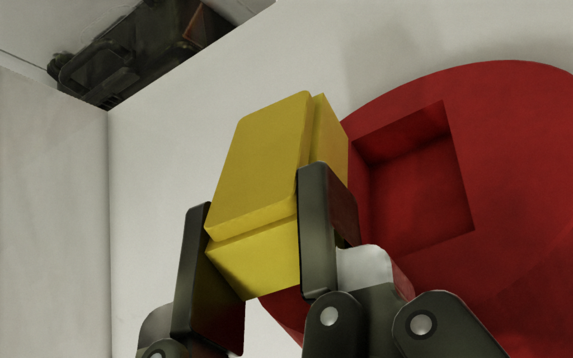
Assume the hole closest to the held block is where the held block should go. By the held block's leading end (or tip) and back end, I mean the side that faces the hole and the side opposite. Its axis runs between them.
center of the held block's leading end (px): [299, 211]
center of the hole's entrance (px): [401, 177]
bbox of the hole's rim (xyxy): [350, 99, 475, 275]
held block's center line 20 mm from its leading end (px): [267, 161]
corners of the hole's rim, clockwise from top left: [351, 141], [442, 99], [475, 230], [350, 275]
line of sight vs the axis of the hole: 56 degrees
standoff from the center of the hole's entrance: 14 mm
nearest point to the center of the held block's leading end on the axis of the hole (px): [381, 146]
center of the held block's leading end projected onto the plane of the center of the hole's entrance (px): [322, 240]

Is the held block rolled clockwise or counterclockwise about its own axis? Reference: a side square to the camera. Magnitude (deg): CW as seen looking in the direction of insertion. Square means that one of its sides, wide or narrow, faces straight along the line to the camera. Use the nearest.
clockwise, 24 degrees

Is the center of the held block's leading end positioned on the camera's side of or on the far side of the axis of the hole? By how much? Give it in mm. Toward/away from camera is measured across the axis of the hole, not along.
camera's side, 4 mm

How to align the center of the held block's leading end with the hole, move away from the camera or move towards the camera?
away

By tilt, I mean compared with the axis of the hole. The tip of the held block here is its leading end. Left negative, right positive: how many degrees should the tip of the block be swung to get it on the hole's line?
5°

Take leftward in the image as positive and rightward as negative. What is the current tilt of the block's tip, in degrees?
5°

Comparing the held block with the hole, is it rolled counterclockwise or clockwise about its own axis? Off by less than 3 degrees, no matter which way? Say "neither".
neither
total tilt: 5 degrees
